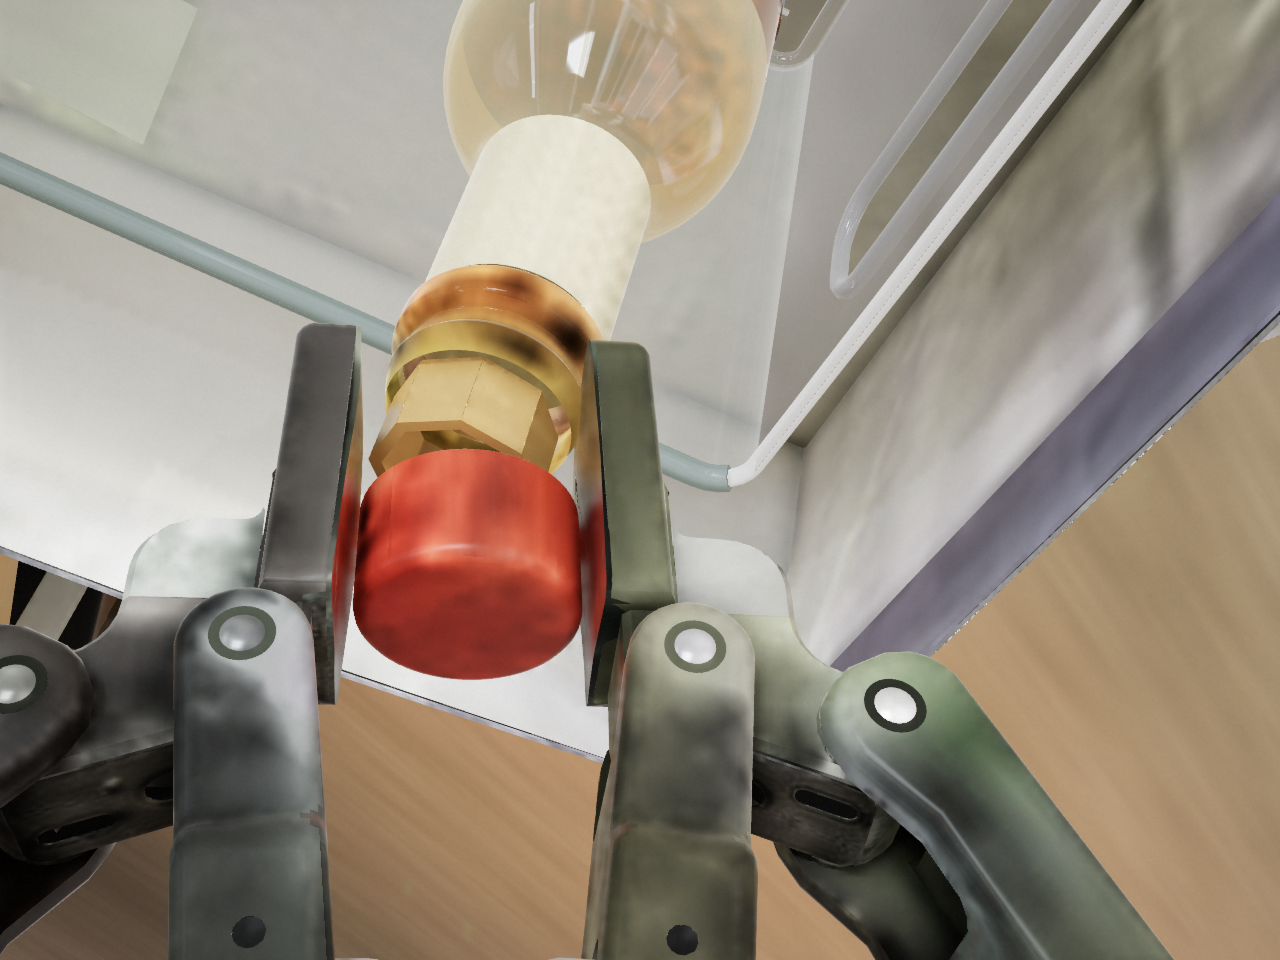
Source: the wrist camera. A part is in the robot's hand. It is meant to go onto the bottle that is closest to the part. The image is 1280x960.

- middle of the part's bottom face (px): (470, 519)
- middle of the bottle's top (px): (454, 480)
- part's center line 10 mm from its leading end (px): (467, 593)
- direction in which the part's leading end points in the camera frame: [-0.04, -0.77, 0.63]
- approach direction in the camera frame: [0.17, -0.72, 0.67]
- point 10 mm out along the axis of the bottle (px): (431, 547)
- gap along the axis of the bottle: 3.8 mm
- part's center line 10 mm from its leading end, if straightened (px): (446, 588)
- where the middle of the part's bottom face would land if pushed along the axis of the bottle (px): (478, 495)

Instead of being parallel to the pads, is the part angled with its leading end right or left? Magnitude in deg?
right, 1°

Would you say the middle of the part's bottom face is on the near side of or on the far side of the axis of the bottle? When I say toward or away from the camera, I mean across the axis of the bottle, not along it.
far side

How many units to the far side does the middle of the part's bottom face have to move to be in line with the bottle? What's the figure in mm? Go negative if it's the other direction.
-1.1

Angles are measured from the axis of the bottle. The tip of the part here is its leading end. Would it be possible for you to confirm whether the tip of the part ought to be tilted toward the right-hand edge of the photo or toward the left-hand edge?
It ought to be tilted toward the right-hand edge.

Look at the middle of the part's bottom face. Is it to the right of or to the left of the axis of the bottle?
right

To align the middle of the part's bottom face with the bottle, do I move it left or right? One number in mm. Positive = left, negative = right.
3.0
